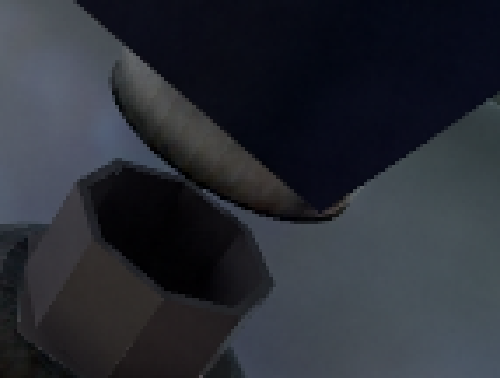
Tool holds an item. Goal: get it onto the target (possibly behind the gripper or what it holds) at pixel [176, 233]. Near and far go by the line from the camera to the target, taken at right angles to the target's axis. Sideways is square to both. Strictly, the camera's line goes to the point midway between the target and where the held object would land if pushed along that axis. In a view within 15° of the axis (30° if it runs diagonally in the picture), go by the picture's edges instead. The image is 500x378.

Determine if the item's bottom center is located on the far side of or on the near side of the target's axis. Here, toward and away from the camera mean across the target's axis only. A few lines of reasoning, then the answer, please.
Bottom at (231, 130), target at (176, 233)
Gap along the axis ≈ 11.6 mm
Pushed straight on, it lands at (183, 201)
Its miss has a component of 30.9 px to the far side
Scale that way ≈ 4.11 px/mm
Offset = 30.9 / 4.11 = 7.5 mm
Answer: far side
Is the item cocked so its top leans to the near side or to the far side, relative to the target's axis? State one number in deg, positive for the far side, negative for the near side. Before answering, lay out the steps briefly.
Bottom at (231, 130)
10 mm back along its center line: (274, 63)
If it were straight, that would be at (275, 63)
The difference has a component of 0.4 px to the near side
At about 3.24 px/mm, that's 0.4 / 3.24 = 0.1 mm
Its top leans asin(0.1 / 10) = 1° that way, so its bottom points to the far side
Answer: -1
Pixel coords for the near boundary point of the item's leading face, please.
(194, 183)
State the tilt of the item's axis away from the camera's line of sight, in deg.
64°
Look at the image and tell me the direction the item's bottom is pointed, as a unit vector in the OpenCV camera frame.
[-0.39, 0.75, 0.53]
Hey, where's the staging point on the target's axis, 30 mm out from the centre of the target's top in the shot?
(315, 29)
